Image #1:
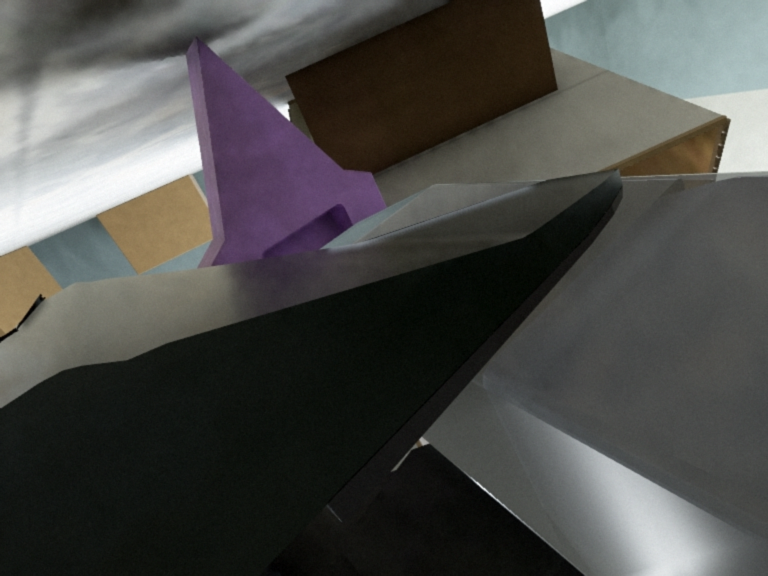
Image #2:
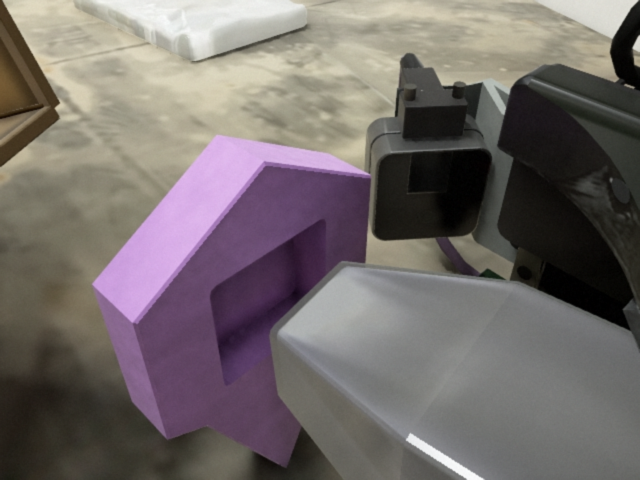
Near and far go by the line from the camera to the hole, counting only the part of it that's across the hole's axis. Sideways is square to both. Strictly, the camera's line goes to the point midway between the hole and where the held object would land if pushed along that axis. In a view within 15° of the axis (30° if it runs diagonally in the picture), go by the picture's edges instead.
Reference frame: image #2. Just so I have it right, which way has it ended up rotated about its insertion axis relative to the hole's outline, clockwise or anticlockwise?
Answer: Anticlockwise
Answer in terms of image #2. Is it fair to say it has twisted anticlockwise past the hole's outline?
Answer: Yes
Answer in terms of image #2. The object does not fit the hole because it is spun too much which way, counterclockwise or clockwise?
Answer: counterclockwise
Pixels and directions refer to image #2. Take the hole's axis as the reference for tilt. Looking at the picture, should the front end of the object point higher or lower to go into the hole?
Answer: higher
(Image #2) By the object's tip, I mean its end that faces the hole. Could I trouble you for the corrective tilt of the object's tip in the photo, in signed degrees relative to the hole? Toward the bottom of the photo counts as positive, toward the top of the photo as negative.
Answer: -6°
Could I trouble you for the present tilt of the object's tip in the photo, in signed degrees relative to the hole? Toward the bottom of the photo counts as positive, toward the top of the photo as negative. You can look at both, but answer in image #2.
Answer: +6°
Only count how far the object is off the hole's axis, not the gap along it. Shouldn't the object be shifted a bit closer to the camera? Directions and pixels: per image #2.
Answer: No
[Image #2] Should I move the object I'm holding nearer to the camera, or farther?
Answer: I should move it farther.
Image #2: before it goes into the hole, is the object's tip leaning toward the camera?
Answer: yes
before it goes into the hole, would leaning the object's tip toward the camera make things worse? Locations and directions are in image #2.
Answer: yes
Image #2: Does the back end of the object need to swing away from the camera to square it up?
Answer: No
